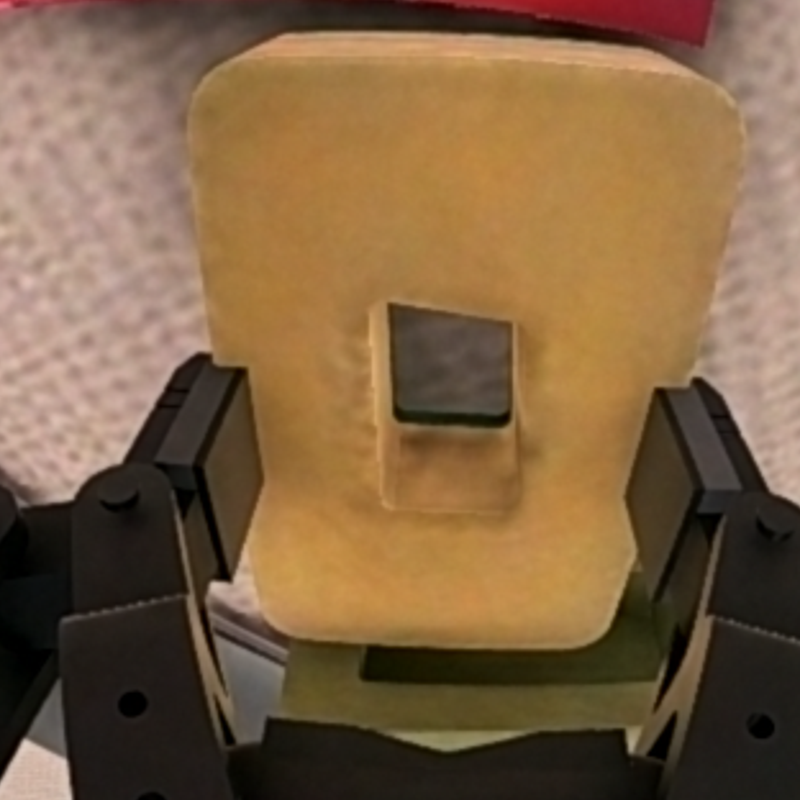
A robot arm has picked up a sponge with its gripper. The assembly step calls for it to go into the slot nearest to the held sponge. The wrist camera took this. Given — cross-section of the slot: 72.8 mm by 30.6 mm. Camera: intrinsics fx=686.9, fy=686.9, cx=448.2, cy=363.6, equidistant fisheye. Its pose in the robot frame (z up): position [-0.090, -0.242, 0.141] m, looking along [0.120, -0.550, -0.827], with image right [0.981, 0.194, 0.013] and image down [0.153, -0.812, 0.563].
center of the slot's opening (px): (531, 625)
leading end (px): (436, 596)
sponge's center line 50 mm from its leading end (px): (445, 418)
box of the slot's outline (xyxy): [357, 565, 702, 681]
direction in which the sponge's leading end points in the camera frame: [-0.05, 0.83, 0.55]
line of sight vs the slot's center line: 35.6°
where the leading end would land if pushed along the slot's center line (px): (435, 599)
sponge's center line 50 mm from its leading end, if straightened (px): (454, 421)

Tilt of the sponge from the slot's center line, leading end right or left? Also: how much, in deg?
right, 1.8°

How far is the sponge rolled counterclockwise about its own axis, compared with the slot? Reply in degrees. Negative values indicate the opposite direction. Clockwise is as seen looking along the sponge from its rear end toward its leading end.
-1.4

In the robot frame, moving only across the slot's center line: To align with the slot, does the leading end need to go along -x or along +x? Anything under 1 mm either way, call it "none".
+x

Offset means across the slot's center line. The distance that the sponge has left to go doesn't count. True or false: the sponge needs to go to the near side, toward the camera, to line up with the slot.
True

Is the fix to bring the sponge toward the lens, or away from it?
Toward the lens, 2 mm.

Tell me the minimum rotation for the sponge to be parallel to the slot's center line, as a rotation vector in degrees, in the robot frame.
[1, 0, -2]

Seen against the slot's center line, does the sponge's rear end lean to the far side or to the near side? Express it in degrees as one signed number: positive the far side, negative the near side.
0.4

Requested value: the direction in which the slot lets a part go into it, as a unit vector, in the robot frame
[0.12, -0.99, 0.00]

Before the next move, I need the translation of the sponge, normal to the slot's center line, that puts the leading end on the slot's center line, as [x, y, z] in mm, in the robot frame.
[20.6, 2.5, 6.7]
